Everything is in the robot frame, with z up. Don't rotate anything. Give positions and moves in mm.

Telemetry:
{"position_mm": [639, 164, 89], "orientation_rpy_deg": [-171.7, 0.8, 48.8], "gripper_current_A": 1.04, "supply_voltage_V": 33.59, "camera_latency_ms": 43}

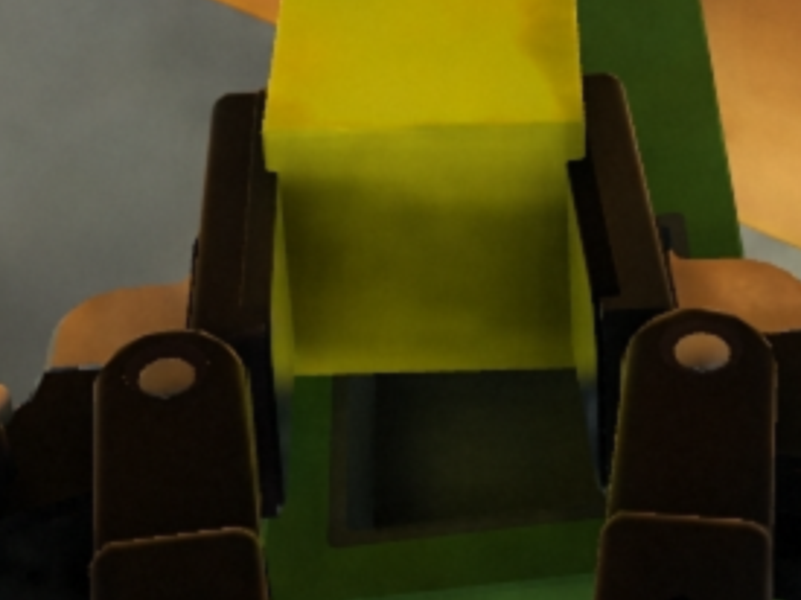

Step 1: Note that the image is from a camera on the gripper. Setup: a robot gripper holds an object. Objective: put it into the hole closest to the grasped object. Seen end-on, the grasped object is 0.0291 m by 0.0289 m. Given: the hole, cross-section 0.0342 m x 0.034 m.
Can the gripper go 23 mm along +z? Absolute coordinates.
[639, 164, 112]
